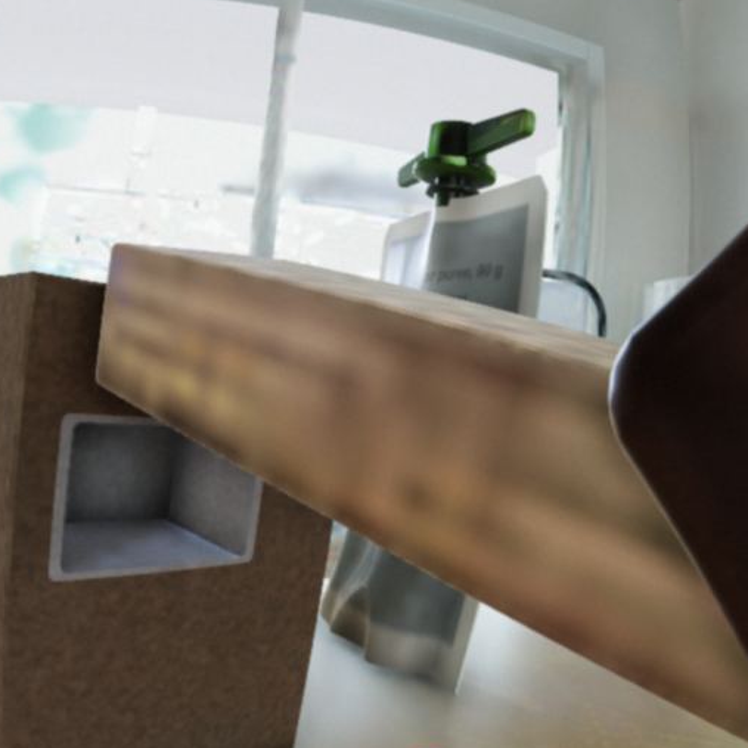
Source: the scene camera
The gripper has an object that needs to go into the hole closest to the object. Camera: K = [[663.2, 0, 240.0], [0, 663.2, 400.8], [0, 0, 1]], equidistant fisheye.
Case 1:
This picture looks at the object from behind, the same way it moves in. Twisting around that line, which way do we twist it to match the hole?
Clockwise.
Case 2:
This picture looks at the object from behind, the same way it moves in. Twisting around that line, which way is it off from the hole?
Counterclockwise.
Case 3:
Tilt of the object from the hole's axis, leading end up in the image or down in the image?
up
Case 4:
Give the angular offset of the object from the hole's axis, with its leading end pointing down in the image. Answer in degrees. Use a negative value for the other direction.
-9
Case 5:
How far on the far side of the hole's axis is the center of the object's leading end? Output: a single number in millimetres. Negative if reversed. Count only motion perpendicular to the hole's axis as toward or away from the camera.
-5
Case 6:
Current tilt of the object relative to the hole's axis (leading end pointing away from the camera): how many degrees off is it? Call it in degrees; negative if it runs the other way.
-4
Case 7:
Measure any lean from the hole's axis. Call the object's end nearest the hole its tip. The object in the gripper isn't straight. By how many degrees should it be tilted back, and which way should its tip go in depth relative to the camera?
4°, tip away from the camera
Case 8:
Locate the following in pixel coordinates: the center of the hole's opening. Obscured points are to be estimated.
(168, 497)
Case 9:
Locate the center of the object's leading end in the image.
(196, 315)
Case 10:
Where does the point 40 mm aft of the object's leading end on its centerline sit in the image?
(524, 434)
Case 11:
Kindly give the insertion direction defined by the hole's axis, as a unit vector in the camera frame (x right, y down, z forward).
[-0.62, -0.13, 0.77]
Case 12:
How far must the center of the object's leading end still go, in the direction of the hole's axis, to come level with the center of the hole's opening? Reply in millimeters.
3 mm
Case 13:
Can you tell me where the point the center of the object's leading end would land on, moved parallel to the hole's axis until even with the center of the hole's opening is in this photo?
(180, 315)
